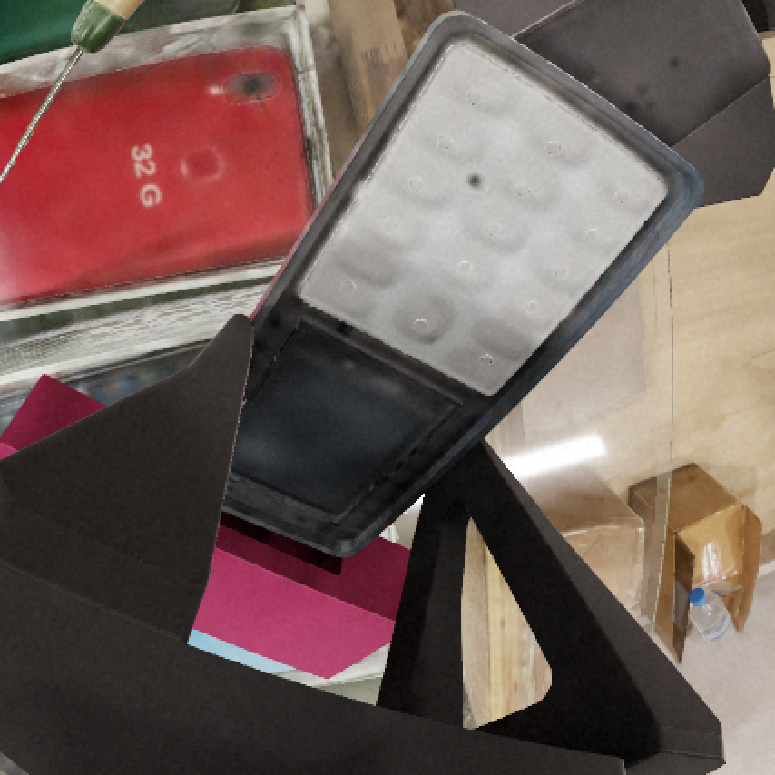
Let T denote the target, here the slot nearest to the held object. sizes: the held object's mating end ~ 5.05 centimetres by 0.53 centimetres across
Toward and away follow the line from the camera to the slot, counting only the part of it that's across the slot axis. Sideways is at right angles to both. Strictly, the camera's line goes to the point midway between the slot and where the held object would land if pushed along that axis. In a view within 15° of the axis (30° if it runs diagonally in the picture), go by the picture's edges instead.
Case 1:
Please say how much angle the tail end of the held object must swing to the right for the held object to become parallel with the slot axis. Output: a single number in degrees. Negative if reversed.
0.7

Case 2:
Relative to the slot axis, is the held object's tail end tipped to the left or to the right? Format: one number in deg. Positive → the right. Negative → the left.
-0.7

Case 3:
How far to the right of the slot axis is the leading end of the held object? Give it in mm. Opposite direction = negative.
3.1

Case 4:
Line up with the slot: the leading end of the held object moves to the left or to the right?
Left

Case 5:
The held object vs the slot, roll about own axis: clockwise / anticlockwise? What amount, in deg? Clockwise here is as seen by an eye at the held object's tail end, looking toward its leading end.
Anticlockwise, 1.3°

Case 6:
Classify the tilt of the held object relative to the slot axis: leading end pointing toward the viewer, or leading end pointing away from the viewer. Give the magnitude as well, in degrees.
Away, 0.8°
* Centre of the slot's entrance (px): [240, 513]
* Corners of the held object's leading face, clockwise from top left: [164, 466], [344, 544], [343, 561], [157, 483]
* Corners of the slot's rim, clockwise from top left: [138, 445], [344, 542], [340, 576], [123, 478]
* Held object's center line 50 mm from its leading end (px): [371, 376]
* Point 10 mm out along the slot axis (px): [259, 491]
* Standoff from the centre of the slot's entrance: 0.6 mm
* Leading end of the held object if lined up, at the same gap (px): [241, 512]
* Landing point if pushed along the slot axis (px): [254, 517]
